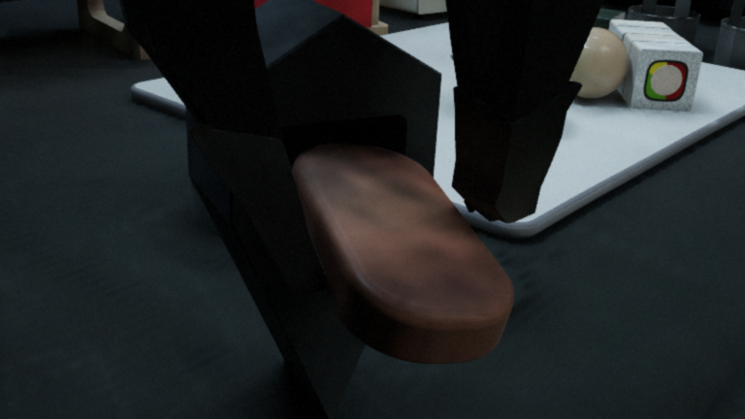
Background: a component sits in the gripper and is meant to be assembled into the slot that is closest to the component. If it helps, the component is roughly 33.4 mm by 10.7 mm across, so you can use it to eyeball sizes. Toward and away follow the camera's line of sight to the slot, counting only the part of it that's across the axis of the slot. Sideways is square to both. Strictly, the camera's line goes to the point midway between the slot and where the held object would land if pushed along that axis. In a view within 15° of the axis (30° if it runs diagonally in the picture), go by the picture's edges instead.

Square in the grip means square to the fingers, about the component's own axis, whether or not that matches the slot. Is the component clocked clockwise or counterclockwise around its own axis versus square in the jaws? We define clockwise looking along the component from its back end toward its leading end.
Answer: Clockwise
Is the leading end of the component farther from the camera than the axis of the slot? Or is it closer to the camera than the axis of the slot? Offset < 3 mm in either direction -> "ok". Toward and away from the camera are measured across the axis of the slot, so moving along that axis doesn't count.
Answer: ok
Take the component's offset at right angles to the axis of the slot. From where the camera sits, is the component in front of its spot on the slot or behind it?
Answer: behind
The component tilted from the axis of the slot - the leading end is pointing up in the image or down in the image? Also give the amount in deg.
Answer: 11.5° up
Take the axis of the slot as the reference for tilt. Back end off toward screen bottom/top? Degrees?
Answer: Toward screen bottom, 11.5°
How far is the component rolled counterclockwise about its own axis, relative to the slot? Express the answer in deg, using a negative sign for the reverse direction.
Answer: -6.8
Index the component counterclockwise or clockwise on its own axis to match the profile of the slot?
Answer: Counterclockwise
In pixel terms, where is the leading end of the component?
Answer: (343, 160)
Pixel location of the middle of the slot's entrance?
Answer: (339, 148)
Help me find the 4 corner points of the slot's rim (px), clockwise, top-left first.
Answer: (268, 128), (408, 113), (404, 165), (268, 184)
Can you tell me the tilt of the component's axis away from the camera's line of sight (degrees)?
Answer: 34.0
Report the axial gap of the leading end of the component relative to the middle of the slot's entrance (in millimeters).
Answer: 1.6
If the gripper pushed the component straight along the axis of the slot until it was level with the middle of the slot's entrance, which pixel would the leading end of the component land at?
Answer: (340, 158)
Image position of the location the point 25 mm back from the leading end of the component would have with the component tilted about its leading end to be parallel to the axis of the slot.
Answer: (393, 198)
